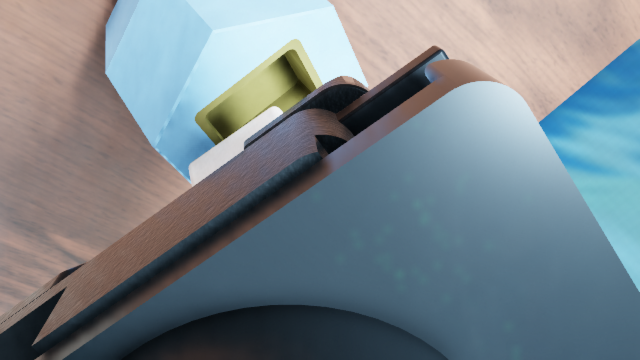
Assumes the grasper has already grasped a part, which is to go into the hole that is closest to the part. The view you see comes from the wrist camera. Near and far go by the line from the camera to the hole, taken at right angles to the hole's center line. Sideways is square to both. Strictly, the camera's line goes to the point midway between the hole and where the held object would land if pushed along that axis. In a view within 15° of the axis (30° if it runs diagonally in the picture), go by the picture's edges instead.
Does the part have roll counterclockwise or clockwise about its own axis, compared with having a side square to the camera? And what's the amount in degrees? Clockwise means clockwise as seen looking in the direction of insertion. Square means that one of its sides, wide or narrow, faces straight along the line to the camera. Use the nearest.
20° counterclockwise
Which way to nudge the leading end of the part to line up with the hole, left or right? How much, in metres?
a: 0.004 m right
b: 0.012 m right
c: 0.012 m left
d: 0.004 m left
b
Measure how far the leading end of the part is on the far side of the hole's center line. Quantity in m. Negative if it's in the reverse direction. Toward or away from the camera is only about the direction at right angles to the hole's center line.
0.004
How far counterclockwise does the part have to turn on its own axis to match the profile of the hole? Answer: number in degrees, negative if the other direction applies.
-6
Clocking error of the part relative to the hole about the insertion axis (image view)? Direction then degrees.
CCW 6 deg
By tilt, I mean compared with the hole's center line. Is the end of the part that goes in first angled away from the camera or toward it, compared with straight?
away
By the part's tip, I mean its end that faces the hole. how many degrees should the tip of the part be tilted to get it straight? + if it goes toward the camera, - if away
+13°
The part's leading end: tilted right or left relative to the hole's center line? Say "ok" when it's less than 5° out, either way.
Right
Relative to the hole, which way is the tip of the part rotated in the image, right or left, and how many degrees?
Right, 11 degrees
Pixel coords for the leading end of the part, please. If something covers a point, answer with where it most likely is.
[260, 166]
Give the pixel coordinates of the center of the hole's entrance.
[270, 114]
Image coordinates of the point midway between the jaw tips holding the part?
[277, 199]
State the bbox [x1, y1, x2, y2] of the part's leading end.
[184, 101, 330, 223]
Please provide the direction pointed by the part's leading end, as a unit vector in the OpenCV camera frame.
[-0.27, -0.61, 0.74]
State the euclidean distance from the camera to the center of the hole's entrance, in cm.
18.4 cm
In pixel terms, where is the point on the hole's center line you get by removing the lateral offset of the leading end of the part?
[287, 133]
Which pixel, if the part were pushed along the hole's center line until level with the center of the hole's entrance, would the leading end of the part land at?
[245, 147]
